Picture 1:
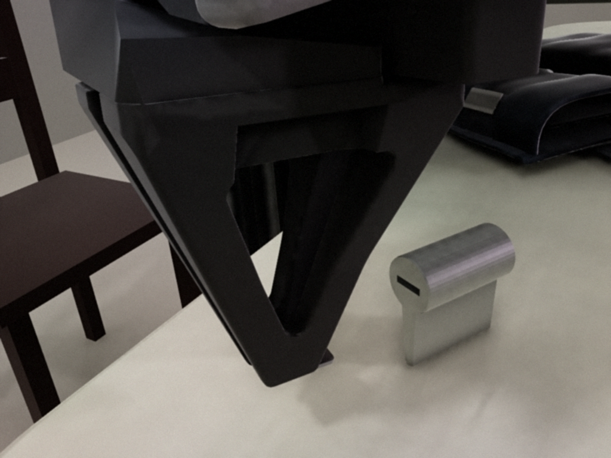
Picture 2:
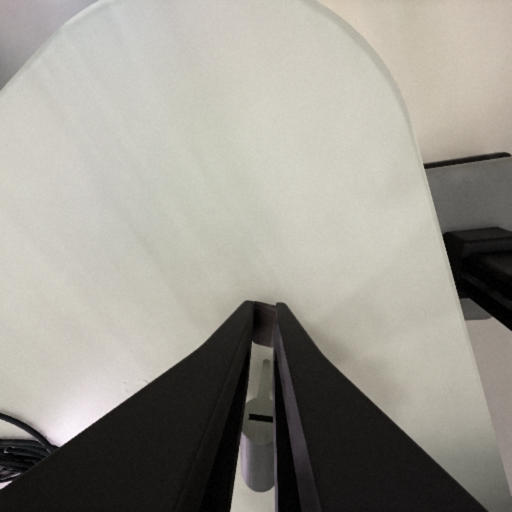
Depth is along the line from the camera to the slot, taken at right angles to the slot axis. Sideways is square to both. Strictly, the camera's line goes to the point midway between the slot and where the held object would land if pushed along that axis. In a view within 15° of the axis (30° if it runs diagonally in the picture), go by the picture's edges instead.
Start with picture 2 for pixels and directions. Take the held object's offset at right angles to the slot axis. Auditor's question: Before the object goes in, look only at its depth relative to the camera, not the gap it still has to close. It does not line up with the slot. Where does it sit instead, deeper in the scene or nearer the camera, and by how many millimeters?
Deeper in the scene, 9.3 mm
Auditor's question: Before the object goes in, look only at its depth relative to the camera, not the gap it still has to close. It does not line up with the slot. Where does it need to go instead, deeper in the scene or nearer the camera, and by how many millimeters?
Nearer the camera, 9.3 mm
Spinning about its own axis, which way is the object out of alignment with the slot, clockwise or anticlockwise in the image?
It's out clockwise.
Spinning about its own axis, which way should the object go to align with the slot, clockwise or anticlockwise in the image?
It should go anticlockwise.
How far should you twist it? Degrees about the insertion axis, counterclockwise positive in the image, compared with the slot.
+12.6
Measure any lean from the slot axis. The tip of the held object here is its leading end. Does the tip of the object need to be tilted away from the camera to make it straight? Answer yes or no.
no
